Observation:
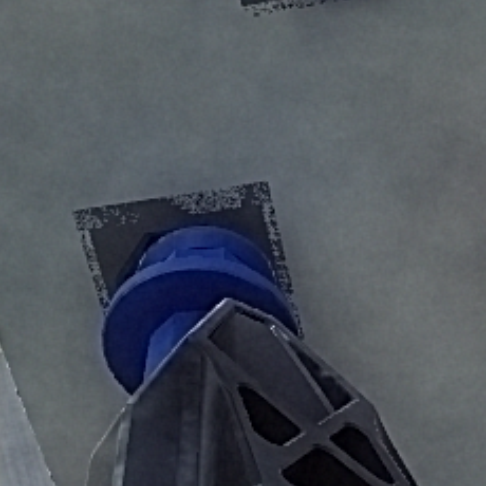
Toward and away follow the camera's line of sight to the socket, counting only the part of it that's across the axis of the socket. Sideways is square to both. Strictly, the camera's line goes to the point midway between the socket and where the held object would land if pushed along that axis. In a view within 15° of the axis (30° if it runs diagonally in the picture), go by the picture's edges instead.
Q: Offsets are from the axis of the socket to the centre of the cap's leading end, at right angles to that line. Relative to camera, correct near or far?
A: Far
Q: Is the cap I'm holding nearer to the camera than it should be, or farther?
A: It's nearer than it should be.
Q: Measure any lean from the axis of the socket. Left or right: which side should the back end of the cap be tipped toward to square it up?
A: Left
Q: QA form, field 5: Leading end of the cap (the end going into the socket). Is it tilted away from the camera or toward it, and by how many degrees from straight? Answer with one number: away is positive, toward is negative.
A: -3.7°
